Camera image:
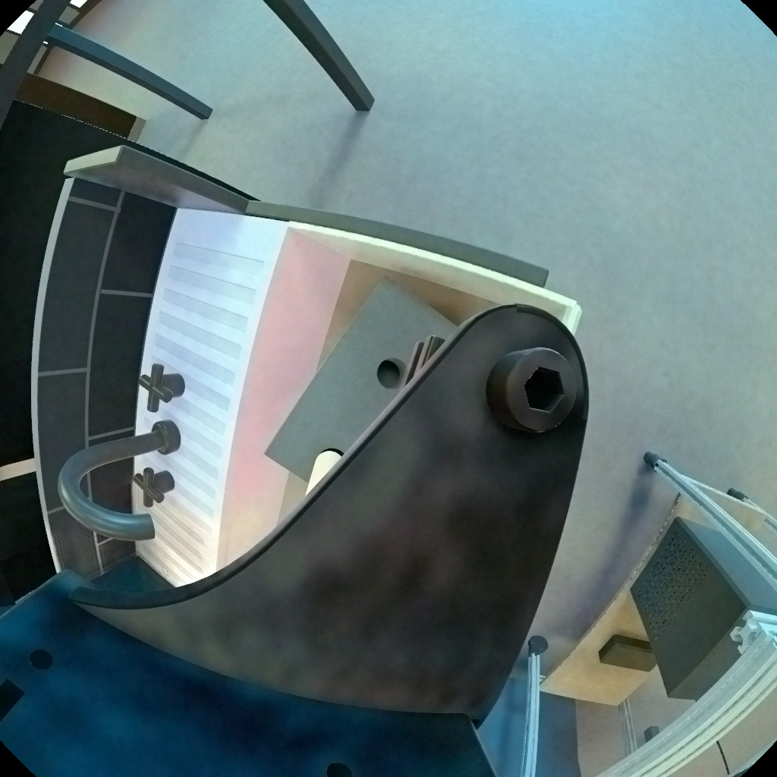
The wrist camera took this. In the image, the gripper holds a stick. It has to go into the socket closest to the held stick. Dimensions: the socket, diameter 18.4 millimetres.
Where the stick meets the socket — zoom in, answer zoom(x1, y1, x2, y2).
zoom(290, 410, 390, 510)
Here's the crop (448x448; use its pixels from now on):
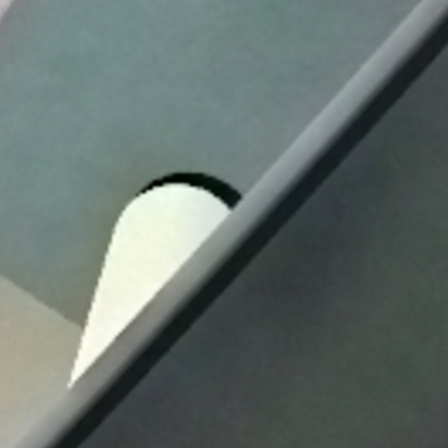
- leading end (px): (177, 247)
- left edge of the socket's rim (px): (117, 241)
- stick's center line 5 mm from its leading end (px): (176, 257)
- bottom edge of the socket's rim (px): (190, 308)
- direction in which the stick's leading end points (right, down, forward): [-0.14, -0.01, 0.99]
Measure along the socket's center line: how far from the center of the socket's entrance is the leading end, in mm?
Hard to tell when looking along the axis: about 17 to 39 mm. A side view would settle it.
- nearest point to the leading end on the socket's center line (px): (188, 286)
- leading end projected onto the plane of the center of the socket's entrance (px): (179, 206)
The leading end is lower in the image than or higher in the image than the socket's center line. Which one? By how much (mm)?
5 mm higher
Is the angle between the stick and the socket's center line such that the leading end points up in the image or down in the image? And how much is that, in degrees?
1° down
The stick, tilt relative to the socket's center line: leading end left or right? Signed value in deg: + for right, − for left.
1
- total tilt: 1°
